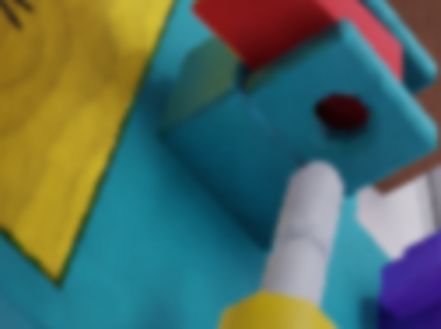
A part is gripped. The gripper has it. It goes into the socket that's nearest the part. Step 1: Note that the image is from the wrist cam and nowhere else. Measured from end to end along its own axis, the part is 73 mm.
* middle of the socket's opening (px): (341, 122)
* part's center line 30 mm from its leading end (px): (286, 312)
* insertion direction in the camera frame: [0.10, -0.48, 0.87]
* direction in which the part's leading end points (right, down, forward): [0.16, -0.50, 0.85]
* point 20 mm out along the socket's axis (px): (331, 193)
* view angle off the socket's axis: 33°
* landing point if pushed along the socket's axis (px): (330, 104)
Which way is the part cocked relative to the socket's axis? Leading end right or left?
right
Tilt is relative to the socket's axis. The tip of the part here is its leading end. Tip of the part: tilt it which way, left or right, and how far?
3° to the left
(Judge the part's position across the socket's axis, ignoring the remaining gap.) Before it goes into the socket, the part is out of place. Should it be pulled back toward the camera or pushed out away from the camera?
Pushed out
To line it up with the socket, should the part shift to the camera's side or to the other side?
the other side
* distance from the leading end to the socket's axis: 3.9 mm
